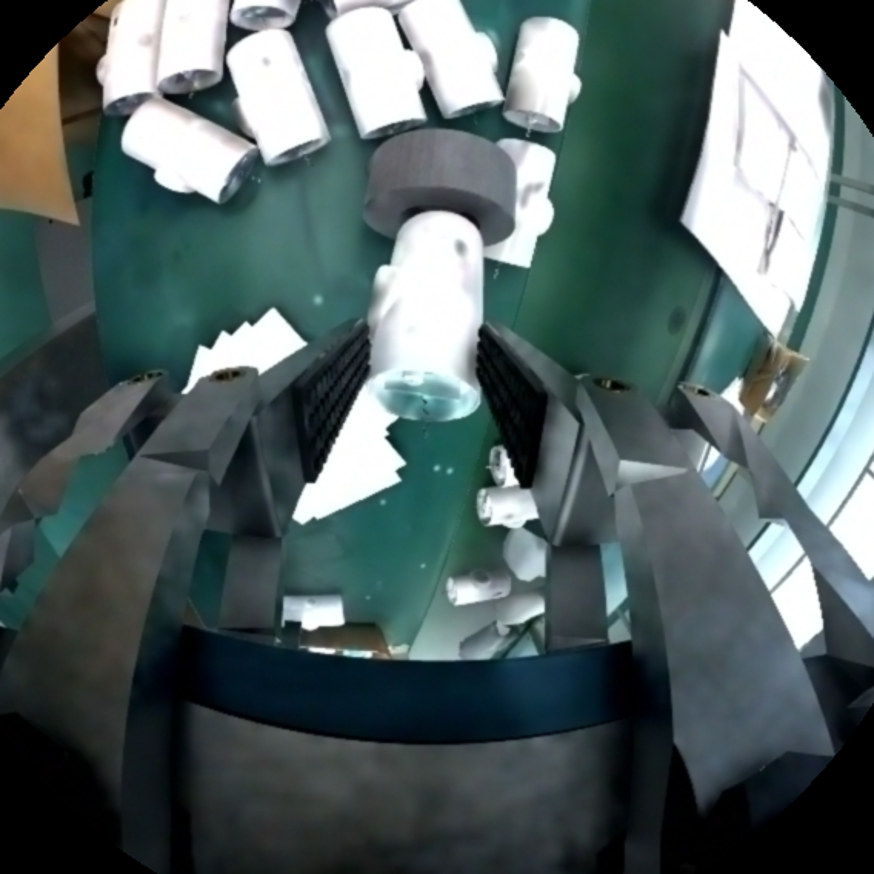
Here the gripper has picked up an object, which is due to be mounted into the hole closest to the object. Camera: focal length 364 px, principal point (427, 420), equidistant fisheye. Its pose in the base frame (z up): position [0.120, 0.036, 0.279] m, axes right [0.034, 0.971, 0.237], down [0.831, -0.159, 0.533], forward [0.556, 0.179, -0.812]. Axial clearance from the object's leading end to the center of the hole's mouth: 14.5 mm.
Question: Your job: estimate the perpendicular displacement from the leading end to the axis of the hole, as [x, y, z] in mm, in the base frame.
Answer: [3.3, -0.4, -7.3]
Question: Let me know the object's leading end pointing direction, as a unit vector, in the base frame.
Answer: [-0.55, 0.31, -0.78]
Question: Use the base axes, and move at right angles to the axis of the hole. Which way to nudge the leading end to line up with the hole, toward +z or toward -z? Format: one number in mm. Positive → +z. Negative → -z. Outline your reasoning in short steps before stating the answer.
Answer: Move to the right ≈ -1.9 mm, along [0.12, 0.95, 0.27]
Move away from the viewer ≈ 7.8 mm, along [0.46, 0.19, -0.87]
z: -1.9 × 0.27 + 7.8 × -0.87 = -7.3 mm
Final answer: -7.3
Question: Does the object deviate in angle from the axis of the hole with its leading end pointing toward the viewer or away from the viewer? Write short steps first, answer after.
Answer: If it were straight, the object would be seen about 68° from end-on
It's seen about 40° from end-on
Its rear end leans 68 - 40 = 28° toward the viewer, so its leading end points away from the viewer
Final answer: Away
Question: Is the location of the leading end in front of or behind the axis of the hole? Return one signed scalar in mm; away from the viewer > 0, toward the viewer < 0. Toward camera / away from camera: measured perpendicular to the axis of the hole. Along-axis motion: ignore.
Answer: -7.8
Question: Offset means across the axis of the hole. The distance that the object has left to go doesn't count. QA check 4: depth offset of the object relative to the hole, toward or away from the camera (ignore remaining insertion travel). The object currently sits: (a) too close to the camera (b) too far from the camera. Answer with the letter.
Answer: a
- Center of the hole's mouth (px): (438, 223)
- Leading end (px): (440, 242)
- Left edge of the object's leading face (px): (398, 238)
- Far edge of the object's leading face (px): (436, 270)
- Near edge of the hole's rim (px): (440, 205)
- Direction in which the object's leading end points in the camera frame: [0.10, -0.92, 0.38]
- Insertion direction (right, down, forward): [0.10, -0.99, -0.11]
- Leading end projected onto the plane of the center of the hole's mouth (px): (442, 218)
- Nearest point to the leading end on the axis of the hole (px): (436, 246)
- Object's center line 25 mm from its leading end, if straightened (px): (435, 286)
